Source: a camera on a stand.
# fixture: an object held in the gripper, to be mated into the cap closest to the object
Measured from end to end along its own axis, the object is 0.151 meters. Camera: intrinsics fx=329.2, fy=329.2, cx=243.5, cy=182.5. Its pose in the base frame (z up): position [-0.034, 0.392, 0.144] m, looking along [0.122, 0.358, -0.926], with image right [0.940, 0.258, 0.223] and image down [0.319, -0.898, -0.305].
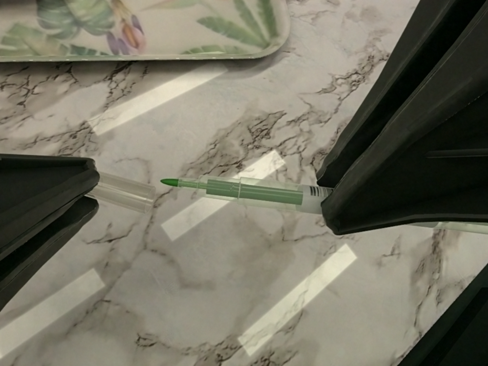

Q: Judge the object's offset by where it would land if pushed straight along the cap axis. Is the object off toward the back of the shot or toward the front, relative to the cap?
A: Toward the front

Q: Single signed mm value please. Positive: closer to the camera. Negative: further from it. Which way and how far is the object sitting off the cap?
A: 5.1

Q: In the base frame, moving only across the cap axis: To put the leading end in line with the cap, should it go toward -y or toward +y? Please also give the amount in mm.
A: 5.8 mm -y

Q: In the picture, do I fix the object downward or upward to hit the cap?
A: Fix it downward in the picture.

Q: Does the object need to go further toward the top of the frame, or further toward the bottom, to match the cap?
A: Further toward the bottom

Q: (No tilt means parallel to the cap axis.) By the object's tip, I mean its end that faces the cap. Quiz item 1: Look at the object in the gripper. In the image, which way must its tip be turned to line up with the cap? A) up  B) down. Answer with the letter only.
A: A

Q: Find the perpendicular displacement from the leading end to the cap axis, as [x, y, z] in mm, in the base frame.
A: [0.8, -5.8, -6.8]

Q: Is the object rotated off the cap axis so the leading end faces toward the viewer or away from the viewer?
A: toward

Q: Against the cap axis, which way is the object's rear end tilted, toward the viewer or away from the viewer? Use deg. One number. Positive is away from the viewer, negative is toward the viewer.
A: 2.9

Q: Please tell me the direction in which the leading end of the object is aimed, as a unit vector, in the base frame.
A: [-0.98, -0.17, -0.11]
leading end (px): [160, 180]
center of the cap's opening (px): [150, 200]
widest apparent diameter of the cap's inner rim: 24 px
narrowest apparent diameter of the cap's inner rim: 6 px
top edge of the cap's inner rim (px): [153, 188]
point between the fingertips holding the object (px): [312, 179]
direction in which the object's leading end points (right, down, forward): [-0.99, -0.12, -0.08]
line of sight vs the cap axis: 76.5°
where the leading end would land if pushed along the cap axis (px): [153, 178]
